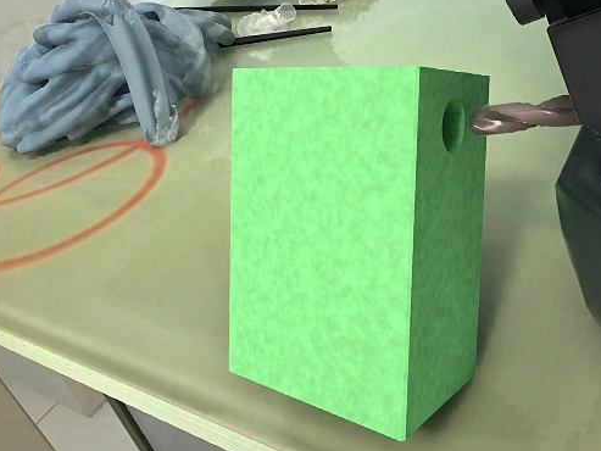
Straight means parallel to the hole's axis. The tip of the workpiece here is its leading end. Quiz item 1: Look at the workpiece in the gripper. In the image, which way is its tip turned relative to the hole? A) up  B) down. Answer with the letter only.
B
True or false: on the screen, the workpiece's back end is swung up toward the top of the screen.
True
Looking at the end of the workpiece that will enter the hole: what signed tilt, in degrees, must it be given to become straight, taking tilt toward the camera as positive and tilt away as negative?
-3°
